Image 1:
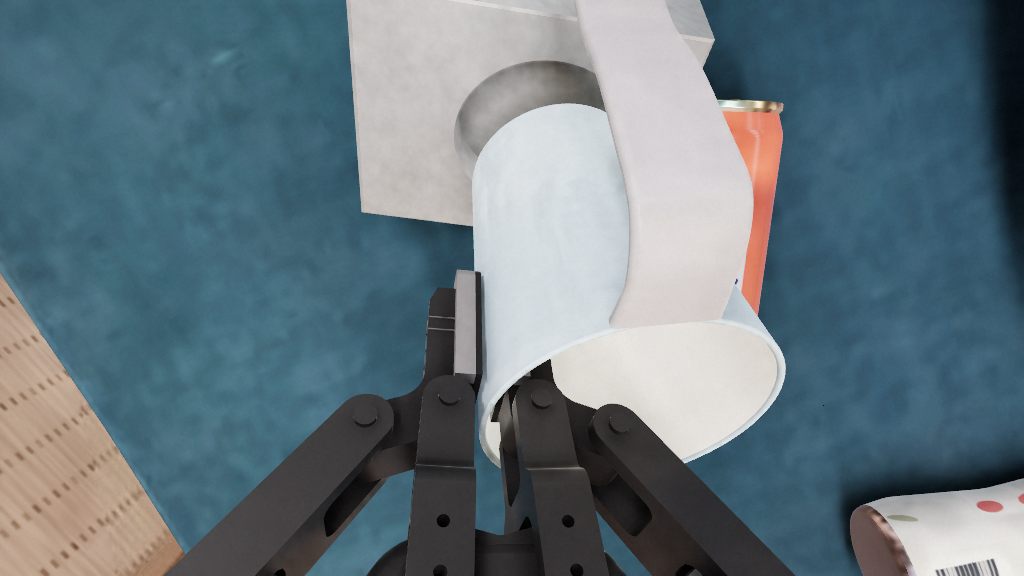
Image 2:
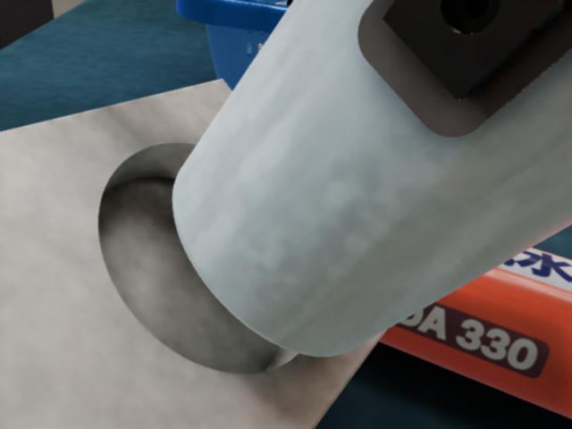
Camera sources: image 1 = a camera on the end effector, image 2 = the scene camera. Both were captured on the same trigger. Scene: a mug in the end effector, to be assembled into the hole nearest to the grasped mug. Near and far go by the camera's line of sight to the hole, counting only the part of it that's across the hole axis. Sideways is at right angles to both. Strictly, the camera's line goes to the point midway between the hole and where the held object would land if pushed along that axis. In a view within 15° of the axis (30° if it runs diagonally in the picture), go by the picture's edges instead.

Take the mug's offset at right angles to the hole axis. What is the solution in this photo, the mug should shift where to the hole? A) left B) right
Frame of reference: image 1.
A
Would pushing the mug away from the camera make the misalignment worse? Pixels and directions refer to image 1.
Yes
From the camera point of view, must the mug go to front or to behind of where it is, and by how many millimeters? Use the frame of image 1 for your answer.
To front, 9.5 mm
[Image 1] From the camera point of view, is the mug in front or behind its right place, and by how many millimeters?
Behind, 9.5 mm
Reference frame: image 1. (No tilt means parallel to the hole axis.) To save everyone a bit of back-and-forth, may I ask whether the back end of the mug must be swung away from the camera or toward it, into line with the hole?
Away
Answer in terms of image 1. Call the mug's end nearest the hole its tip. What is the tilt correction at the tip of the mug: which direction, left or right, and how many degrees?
Right, 10°
